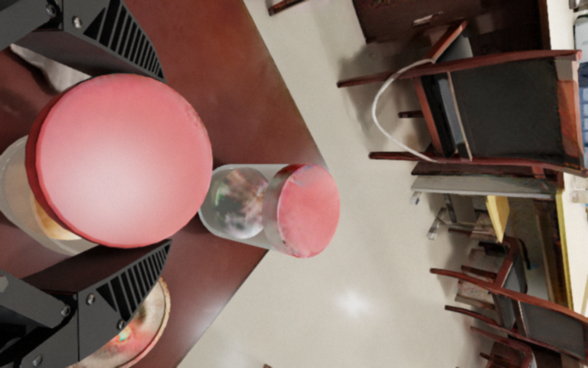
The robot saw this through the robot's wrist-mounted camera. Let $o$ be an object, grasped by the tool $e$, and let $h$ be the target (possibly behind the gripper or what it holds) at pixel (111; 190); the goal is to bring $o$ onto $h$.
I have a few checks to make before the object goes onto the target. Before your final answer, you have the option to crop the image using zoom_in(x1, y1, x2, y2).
zoom_in(0, 0, 340, 340)
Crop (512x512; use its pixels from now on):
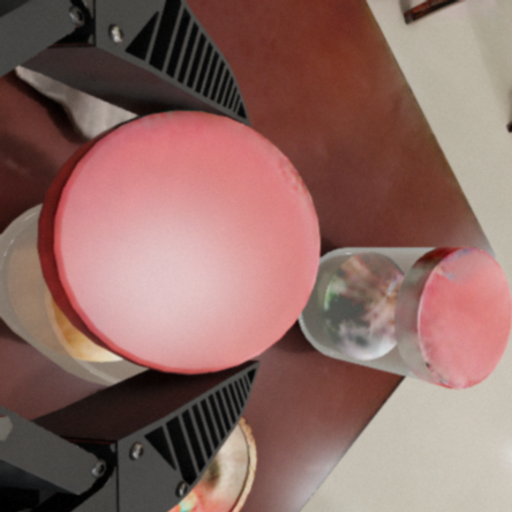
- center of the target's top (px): [168, 287]
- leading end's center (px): [187, 243]
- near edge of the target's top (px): [43, 282]
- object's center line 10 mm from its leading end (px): [201, 243]
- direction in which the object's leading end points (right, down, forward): [-0.72, -0.05, 0.69]
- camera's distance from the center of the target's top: 19.3 cm
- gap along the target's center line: 16 mm
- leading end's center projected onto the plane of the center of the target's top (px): [169, 244]
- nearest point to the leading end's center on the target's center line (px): [187, 290]
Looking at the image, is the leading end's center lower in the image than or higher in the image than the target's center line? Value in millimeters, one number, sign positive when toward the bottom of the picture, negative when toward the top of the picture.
-14
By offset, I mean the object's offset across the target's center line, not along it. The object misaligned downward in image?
No
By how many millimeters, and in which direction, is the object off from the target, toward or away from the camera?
1 mm toward the camera
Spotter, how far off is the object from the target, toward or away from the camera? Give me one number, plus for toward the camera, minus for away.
+1 mm
